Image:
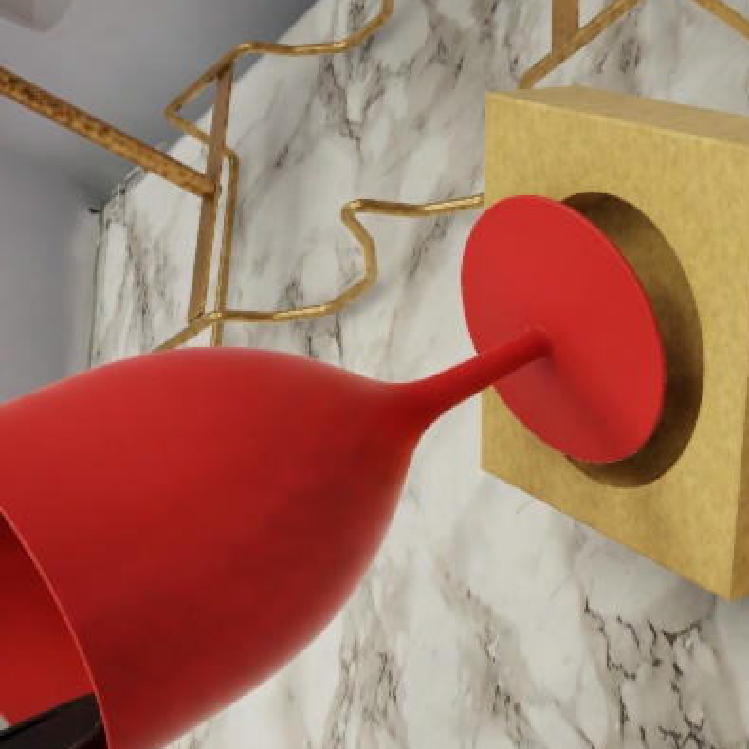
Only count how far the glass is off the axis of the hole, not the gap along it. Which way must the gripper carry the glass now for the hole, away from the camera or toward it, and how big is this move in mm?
Toward the camera, 2.6 mm.
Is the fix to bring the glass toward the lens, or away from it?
Toward the lens, 2.6 mm.
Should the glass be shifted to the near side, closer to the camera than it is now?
Yes
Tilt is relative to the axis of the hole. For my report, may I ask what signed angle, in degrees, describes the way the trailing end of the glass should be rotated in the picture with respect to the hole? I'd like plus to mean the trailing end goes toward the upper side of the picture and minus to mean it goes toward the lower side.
+13°
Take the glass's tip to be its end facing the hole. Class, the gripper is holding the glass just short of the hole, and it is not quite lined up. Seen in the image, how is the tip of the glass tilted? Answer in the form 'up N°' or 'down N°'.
up 13°
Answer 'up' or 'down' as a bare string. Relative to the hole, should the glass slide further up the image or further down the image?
down
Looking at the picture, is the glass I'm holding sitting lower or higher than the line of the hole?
higher
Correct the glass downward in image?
Yes
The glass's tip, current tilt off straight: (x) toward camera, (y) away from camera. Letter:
y
